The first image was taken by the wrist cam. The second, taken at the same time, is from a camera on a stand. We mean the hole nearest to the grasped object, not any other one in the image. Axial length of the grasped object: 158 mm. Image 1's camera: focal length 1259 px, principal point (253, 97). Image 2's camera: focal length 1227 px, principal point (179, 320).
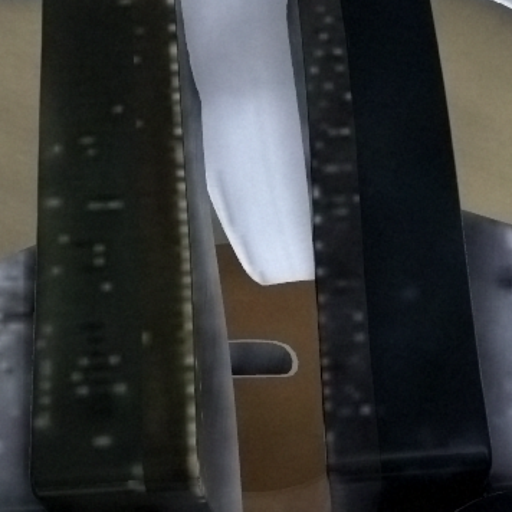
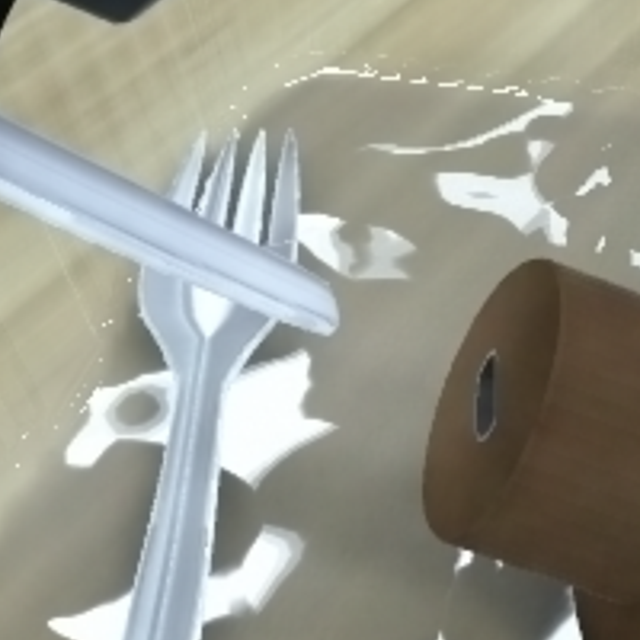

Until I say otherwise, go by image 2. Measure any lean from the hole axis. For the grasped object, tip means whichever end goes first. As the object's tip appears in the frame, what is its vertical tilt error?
Tip tilted down
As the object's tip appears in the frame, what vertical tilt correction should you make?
Tip tilted up
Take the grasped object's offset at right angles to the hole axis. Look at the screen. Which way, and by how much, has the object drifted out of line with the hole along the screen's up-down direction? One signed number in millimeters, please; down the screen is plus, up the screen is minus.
-3.2 mm
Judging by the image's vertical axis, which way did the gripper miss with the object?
Up
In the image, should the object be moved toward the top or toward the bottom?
Bottom
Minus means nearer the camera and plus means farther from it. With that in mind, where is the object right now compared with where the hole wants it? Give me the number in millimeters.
+1.0 mm
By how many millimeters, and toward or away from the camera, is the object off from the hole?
1.0 mm away from the camera.
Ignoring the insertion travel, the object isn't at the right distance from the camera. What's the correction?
Bring it closer to the camera.
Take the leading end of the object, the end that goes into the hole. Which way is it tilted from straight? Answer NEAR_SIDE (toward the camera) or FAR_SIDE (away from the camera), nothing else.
FAR_SIDE
